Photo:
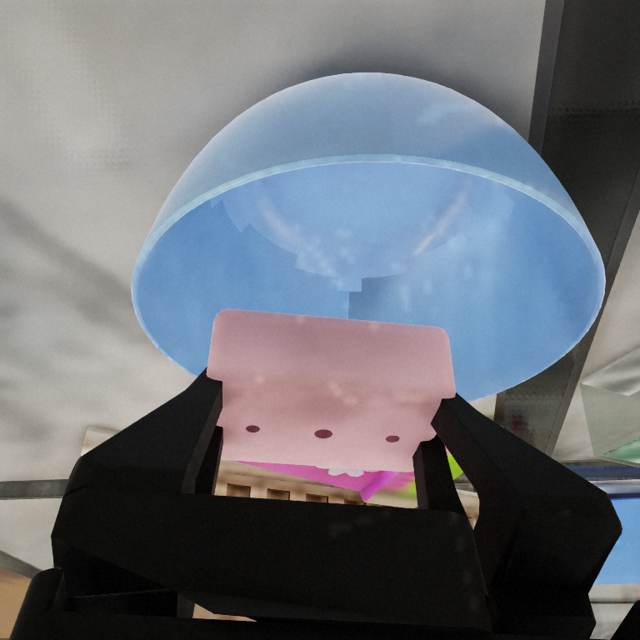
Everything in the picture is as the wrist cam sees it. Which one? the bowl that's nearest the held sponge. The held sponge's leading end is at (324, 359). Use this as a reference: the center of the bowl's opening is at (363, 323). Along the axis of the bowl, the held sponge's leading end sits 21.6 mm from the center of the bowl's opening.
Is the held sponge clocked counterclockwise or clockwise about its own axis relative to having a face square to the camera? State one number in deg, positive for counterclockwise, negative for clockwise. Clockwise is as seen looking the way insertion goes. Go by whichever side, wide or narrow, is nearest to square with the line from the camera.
-7
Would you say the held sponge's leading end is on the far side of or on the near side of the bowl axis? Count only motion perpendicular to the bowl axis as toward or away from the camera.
Near side
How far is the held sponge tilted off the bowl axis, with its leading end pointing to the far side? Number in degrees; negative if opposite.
6
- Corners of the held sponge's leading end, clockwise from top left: (218, 303), (446, 323), (410, 405), (218, 390)
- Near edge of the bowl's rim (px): (370, 161)
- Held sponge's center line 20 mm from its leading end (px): (323, 419)
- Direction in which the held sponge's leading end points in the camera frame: [0.01, -0.79, 0.62]
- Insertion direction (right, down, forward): [0.02, -0.85, 0.53]
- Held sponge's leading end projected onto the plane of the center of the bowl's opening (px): (325, 297)
